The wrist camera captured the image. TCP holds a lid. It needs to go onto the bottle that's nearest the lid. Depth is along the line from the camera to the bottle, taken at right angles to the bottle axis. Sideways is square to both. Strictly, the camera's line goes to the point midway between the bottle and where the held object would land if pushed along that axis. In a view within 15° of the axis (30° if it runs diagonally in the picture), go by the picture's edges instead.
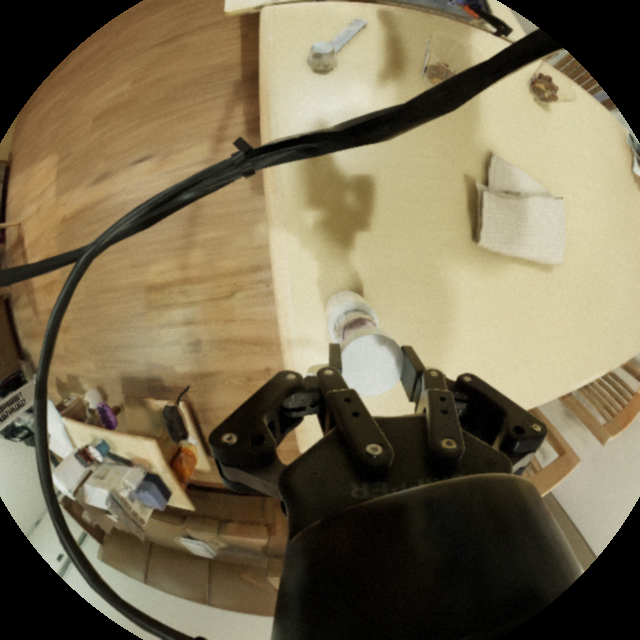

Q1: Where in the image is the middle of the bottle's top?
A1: (360, 339)

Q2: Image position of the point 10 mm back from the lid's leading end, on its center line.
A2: (370, 362)

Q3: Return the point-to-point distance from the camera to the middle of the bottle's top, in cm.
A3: 21.3 cm

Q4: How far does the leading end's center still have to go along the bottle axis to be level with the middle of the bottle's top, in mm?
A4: 37.1 mm

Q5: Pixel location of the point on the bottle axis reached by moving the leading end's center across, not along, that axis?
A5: (368, 357)

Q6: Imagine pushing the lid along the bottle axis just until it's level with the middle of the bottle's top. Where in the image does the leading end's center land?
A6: (360, 339)

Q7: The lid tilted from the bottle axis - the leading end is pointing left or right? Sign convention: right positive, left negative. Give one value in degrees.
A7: 2

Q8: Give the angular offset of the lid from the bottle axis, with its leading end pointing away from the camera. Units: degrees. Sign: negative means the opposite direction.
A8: 5

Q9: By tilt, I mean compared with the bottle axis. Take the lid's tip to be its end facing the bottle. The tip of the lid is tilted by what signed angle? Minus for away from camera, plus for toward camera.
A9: -5°

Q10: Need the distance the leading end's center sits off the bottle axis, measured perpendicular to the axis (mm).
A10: 0.2

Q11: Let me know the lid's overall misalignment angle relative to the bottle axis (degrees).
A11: 5
